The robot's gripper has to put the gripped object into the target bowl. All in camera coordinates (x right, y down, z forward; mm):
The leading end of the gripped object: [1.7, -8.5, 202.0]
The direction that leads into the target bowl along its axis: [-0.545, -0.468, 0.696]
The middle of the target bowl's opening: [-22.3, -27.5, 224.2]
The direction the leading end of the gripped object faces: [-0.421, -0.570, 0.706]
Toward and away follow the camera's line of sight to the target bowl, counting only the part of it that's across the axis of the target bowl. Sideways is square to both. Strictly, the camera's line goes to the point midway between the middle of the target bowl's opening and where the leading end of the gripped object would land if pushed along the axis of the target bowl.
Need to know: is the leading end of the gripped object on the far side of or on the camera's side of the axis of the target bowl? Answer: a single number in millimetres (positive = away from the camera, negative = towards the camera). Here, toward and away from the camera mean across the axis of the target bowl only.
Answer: 5.4
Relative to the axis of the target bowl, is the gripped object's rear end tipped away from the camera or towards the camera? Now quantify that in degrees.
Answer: 2 degrees towards
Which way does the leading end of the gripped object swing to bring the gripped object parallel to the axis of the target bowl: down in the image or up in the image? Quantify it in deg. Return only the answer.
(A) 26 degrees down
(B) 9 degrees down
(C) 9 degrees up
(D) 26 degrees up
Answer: B
